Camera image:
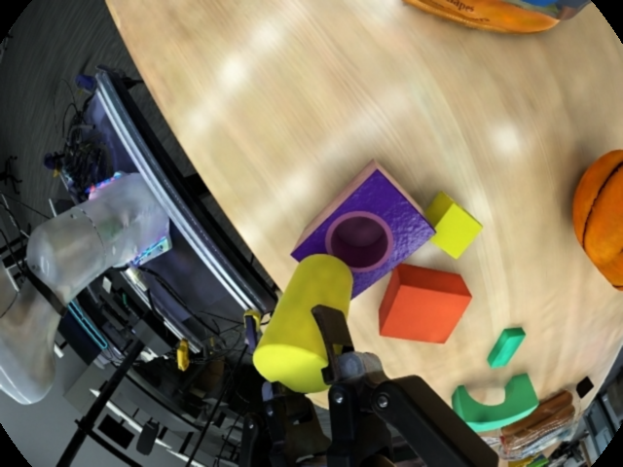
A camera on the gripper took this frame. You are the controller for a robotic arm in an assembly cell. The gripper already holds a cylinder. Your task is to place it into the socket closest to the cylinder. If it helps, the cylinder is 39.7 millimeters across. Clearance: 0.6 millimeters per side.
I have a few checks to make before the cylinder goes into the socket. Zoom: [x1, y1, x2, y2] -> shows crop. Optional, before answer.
[220, 190, 460, 430]
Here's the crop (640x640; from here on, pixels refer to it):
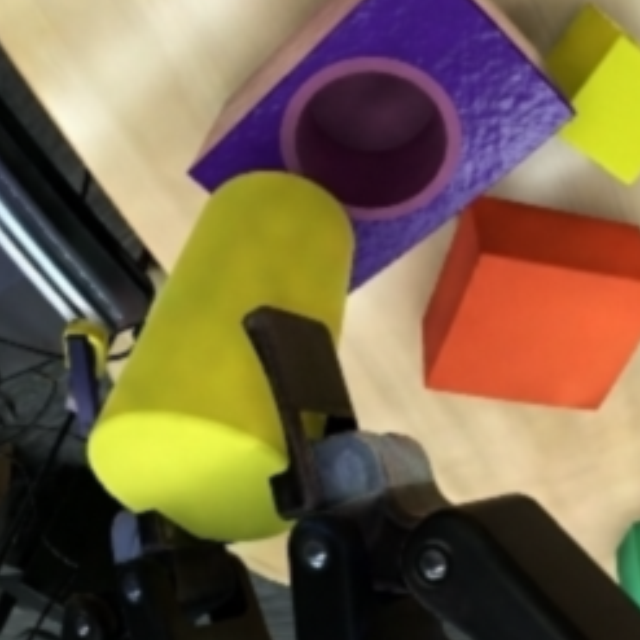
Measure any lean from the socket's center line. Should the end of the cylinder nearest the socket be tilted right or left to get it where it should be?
left
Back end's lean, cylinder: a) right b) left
b
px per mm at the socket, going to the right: 3.7
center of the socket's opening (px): [370, 143]
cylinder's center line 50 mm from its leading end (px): [230, 381]
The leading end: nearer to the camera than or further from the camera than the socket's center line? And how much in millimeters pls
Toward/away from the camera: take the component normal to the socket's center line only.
further, 19 mm
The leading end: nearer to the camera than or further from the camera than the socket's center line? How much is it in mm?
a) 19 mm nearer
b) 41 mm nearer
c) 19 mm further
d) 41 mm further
c
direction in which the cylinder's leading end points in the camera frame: [0.22, -0.43, 0.88]
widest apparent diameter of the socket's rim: 153 px
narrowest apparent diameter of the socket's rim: 137 px
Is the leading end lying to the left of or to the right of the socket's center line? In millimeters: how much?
left, 21 mm
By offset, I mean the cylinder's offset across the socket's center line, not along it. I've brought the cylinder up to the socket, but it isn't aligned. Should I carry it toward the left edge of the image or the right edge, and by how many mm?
The right edge, 21 mm
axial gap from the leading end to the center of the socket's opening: 21 mm
